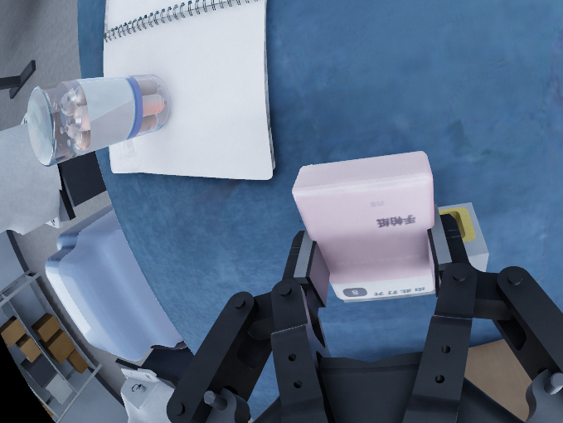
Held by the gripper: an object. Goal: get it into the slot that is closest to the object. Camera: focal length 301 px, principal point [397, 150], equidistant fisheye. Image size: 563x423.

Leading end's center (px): [386, 282]
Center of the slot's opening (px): [419, 229]
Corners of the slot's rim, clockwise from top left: [375, 221], [458, 210], [466, 238], [375, 250]
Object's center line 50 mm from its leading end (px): [369, 216]
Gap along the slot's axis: 1 mm
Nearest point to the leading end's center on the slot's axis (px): [419, 228]
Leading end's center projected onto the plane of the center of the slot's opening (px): [386, 283]
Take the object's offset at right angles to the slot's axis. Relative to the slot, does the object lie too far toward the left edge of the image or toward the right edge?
It lies too far toward the left edge.
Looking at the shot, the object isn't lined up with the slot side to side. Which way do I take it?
Right
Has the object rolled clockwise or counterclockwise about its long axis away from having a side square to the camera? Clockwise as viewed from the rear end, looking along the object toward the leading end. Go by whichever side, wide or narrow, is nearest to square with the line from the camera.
Clockwise
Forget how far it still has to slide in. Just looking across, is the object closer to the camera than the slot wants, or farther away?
closer
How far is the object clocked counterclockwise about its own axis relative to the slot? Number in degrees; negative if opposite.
0
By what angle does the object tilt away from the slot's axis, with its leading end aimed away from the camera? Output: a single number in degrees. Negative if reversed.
-5
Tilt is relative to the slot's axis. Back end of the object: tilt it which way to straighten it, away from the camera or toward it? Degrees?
Toward the camera, 5°
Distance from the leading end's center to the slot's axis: 42 mm
